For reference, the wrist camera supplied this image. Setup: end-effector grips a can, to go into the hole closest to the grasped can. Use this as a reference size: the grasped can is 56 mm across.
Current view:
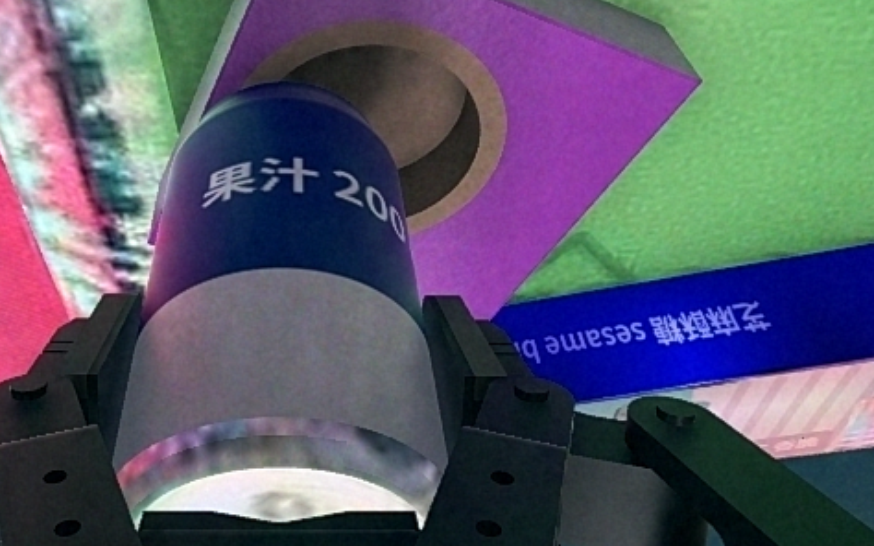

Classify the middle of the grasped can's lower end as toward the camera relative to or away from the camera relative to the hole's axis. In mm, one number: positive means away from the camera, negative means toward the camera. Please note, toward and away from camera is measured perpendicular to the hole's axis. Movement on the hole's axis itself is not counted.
0.8
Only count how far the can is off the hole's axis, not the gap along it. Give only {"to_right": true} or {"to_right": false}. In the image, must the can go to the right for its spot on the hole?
{"to_right": true}
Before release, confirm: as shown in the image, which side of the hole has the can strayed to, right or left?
Left
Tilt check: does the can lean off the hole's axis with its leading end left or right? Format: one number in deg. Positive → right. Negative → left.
0
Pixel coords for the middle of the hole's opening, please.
[366, 143]
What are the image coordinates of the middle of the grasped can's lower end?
[284, 164]
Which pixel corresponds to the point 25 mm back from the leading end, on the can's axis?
[283, 229]
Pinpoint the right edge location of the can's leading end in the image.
[380, 159]
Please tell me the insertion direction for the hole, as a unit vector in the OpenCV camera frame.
[-0.01, -0.65, 0.76]
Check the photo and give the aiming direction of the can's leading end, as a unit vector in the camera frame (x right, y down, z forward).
[-0.01, -0.61, 0.79]
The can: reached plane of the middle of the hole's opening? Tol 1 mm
No
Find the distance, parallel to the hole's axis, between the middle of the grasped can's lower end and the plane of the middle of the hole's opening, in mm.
5.8 mm
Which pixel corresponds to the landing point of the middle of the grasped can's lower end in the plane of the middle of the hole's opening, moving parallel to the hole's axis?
[284, 150]
